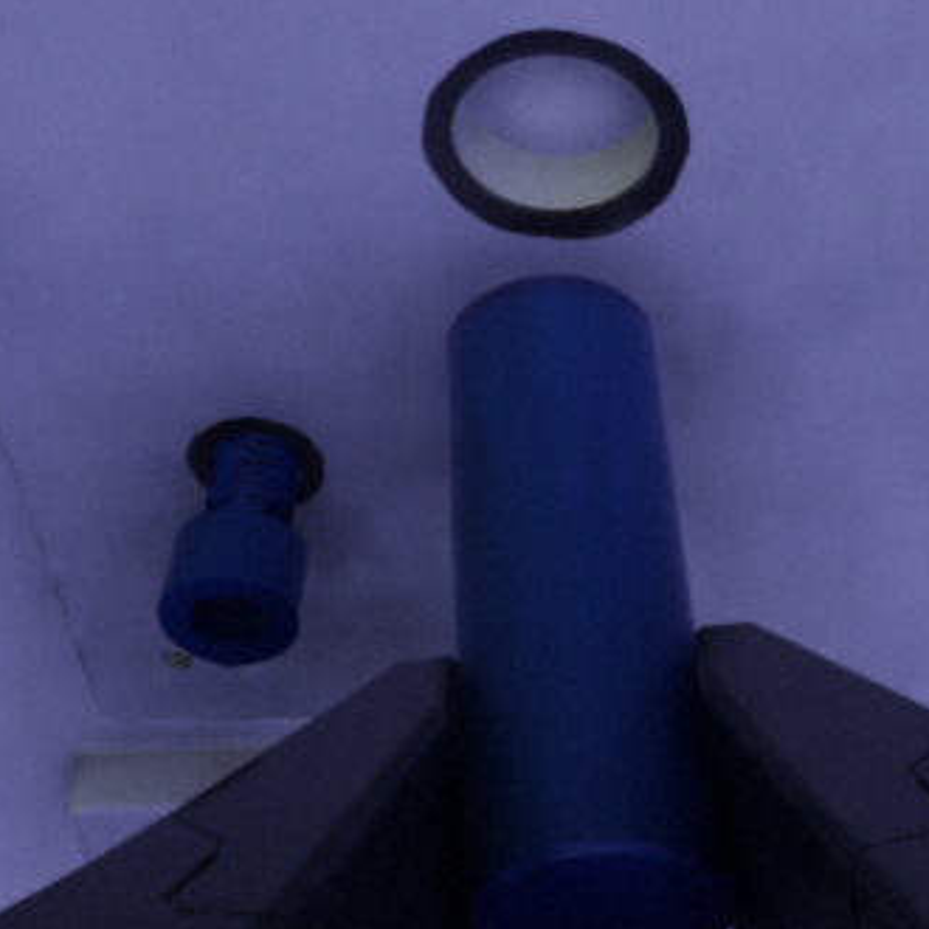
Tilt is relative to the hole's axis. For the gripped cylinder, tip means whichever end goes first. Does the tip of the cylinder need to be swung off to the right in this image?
Yes.

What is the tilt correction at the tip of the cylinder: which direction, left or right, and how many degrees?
Right, 5.8°

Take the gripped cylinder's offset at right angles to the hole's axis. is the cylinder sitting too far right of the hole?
yes

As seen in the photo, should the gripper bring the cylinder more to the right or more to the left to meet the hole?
It should bring it more to the left.

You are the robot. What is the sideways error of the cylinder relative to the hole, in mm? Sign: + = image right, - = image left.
+0.6 mm

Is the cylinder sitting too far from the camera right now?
Yes
